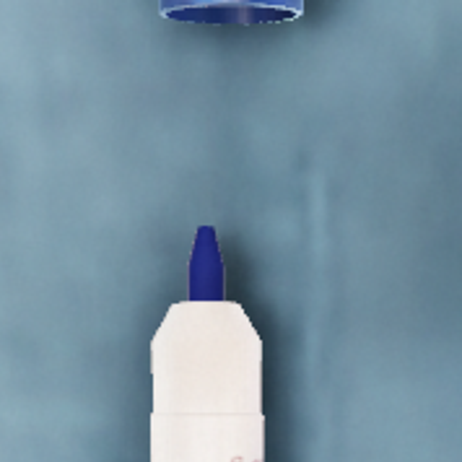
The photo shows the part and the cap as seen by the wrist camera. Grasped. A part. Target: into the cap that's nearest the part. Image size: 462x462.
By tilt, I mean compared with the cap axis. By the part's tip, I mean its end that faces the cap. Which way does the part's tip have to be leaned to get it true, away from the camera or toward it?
Toward

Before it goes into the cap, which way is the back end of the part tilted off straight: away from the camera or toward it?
The back end is tilted 10° toward the camera.
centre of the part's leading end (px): x=205, y=227
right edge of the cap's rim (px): x=296, y=15
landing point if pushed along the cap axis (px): x=205, y=17
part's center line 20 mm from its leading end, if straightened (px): x=206, y=410
